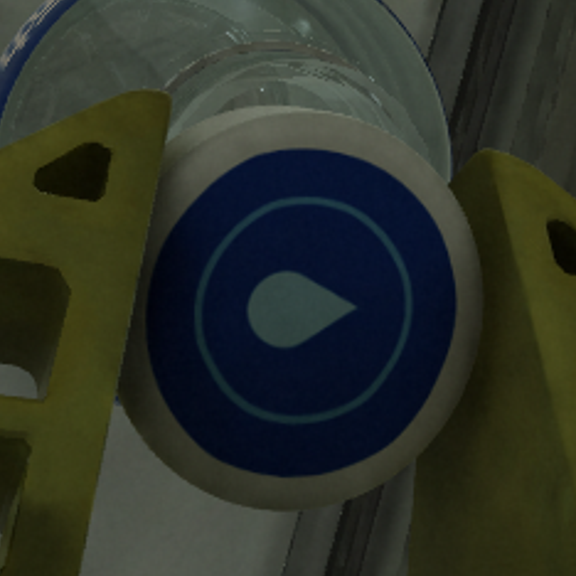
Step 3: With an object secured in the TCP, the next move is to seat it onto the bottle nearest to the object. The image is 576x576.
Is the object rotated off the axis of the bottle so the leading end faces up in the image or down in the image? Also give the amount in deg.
0 degrees
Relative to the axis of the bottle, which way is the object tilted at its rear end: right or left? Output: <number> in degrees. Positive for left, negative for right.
+1
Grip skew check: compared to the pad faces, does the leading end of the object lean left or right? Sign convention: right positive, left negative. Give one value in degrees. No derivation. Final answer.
-1
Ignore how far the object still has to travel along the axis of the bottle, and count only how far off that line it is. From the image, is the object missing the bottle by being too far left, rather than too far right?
Yes
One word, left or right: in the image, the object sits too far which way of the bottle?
left
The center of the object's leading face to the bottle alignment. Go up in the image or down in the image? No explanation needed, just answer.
Up
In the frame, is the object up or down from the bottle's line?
It's down from the line in the frame.
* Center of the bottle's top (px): (302, 201)
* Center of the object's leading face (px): (270, 280)
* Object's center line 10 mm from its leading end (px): (292, 298)
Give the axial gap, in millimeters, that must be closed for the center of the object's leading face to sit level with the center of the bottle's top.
Can't tell exactly from nearly end-on: roughly 0 to 11 mm. A side view would help.
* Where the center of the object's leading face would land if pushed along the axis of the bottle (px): (267, 278)
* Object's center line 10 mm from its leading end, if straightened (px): (293, 298)
